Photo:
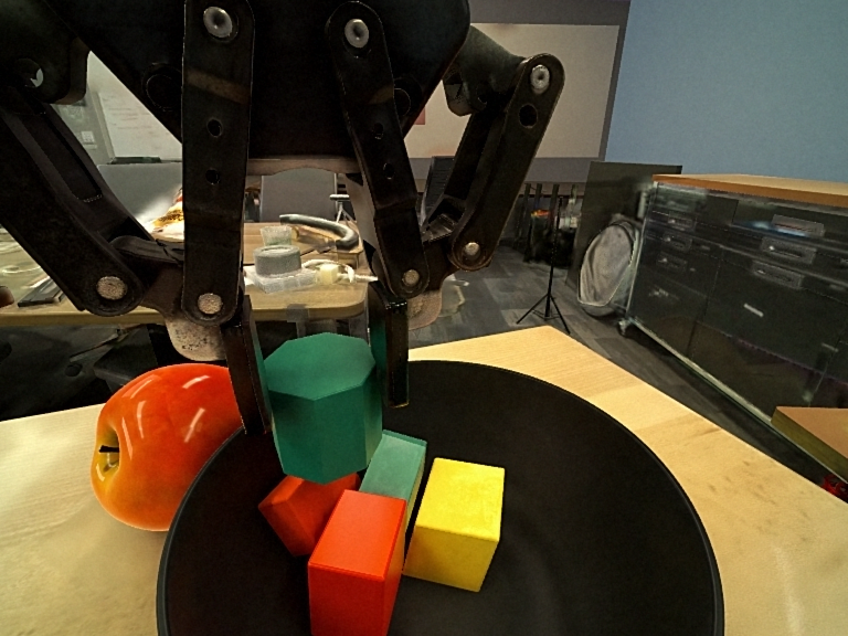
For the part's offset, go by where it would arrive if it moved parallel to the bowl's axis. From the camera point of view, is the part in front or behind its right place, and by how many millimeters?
Behind, 17.4 mm
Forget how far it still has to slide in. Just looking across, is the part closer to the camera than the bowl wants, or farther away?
farther away
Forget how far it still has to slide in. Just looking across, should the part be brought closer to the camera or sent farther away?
closer
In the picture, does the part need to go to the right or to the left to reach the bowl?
It needs to go to the right.
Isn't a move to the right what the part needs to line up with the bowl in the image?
Yes
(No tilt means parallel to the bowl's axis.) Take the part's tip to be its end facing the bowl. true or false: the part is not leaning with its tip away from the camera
false
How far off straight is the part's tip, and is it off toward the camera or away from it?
5°, away from the camera
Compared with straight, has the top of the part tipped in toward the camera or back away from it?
It has tipped 5 degrees in toward the camera.
